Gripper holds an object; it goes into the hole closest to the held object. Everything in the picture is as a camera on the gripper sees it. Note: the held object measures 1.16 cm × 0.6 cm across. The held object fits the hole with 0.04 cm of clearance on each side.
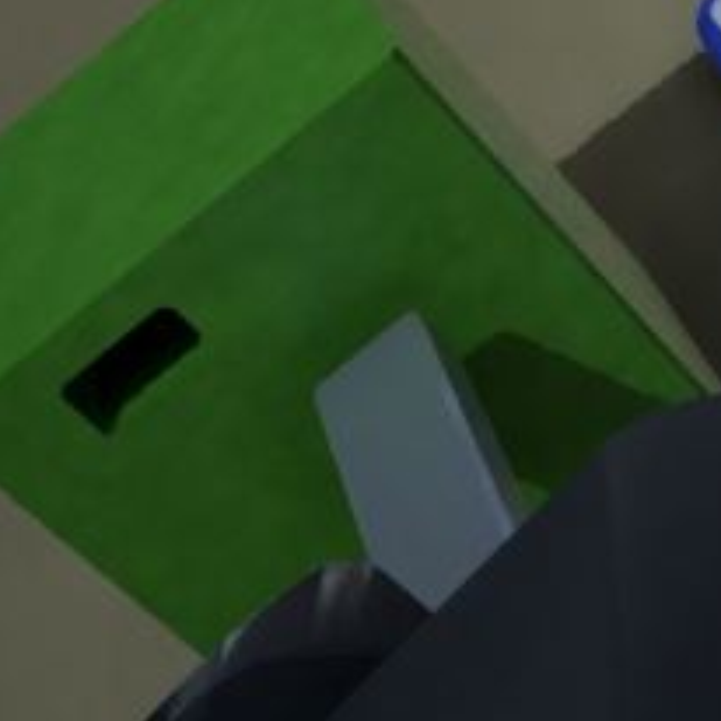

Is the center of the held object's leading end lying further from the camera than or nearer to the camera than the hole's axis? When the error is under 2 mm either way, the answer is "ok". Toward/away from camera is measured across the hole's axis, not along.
further
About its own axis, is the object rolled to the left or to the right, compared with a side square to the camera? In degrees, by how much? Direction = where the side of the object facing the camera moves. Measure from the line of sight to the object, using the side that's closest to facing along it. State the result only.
21° left
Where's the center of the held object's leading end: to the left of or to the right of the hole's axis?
right
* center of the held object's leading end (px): (382, 370)
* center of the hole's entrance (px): (136, 370)
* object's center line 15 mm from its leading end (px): (424, 474)
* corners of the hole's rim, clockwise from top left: (55, 391), (165, 301), (216, 348), (107, 437)
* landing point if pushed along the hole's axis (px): (370, 341)
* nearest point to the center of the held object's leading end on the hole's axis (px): (143, 401)
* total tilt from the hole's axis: 1°
